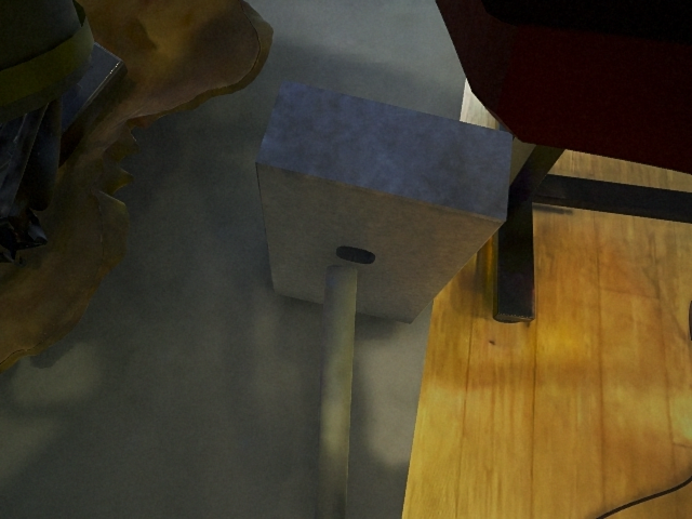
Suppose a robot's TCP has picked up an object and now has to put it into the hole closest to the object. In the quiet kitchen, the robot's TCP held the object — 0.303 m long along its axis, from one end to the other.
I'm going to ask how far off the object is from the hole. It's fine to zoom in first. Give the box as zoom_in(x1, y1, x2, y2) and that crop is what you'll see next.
zoom_in(270, 210, 410, 350)
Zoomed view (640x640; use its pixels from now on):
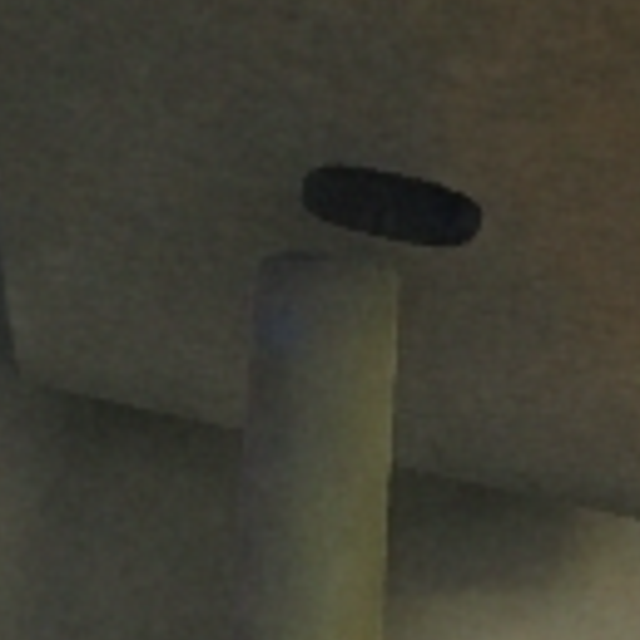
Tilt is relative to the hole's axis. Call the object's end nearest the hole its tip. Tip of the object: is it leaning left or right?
Left.
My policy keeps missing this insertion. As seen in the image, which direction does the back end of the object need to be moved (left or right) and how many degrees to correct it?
Left, 9.6 degrees
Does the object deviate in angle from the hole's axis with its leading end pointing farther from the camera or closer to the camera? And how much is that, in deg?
Closer, 10.9°
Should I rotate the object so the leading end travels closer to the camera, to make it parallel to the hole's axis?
No
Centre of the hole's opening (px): [390, 207]
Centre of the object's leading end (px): [326, 261]
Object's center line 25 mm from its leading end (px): [309, 604]
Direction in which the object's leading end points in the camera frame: [0.05, -0.98, 0.20]
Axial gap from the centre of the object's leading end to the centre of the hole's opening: 5.3 mm
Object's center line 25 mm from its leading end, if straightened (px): [251, 588]
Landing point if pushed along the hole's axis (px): [340, 196]
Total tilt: 14.5°
